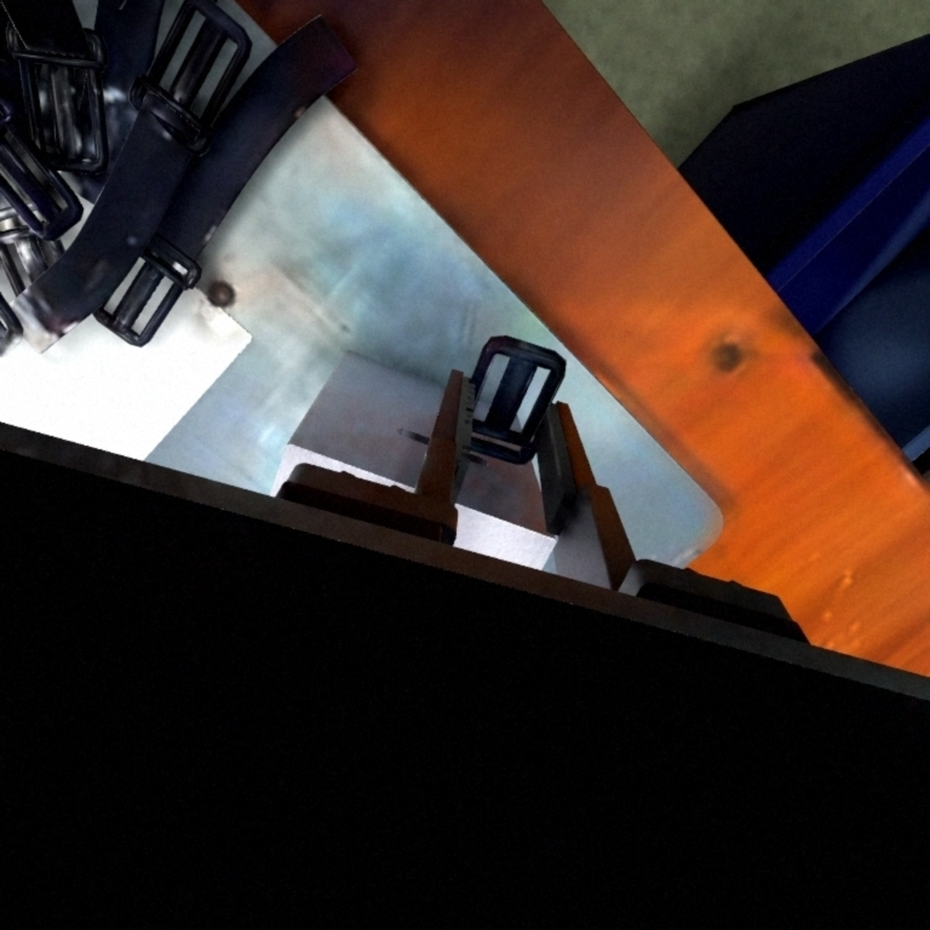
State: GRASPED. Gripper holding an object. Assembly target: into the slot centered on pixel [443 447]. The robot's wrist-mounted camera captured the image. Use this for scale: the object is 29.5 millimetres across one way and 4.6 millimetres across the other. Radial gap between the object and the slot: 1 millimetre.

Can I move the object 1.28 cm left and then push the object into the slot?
Not yet. Swing the object's tail end 25° to the far side, pivoting on its leading end. Then make that move, and slide it straight in.
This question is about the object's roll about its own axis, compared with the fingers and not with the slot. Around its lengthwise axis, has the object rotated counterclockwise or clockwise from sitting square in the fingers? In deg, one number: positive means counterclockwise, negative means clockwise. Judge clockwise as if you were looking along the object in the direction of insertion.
-1
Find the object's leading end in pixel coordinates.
(484, 453)
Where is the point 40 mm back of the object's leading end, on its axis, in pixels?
(526, 356)
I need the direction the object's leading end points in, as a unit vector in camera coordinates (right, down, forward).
[-0.26, 0.65, 0.71]
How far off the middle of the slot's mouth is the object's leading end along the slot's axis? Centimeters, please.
0.36 cm
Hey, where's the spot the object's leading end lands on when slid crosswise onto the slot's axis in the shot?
(447, 437)
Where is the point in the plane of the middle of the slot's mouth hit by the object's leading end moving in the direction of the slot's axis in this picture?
(480, 463)
